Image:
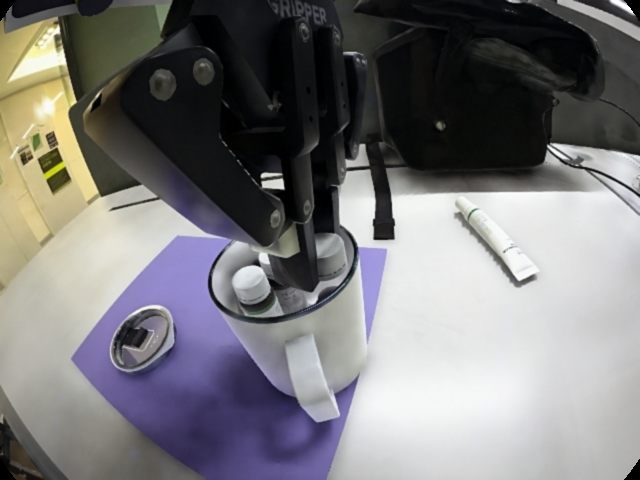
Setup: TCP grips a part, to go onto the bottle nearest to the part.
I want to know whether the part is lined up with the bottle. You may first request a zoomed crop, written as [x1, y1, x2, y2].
[270, 200, 390, 320]
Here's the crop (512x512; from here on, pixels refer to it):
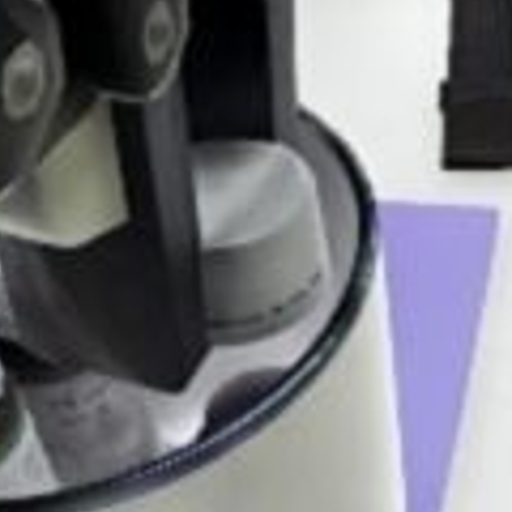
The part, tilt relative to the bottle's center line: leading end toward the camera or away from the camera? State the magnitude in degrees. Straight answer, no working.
toward, 3°
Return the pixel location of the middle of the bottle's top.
(266, 412)
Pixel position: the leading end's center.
(235, 284)
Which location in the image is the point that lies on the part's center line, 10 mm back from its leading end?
(220, 214)
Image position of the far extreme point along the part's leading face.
(224, 230)
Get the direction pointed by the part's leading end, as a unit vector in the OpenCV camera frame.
[0.18, 0.82, 0.54]
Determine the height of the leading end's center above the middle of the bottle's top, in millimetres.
22.2 mm
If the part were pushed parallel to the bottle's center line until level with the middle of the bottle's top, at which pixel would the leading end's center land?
(263, 413)
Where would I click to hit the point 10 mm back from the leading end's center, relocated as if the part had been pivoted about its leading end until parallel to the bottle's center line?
(220, 217)
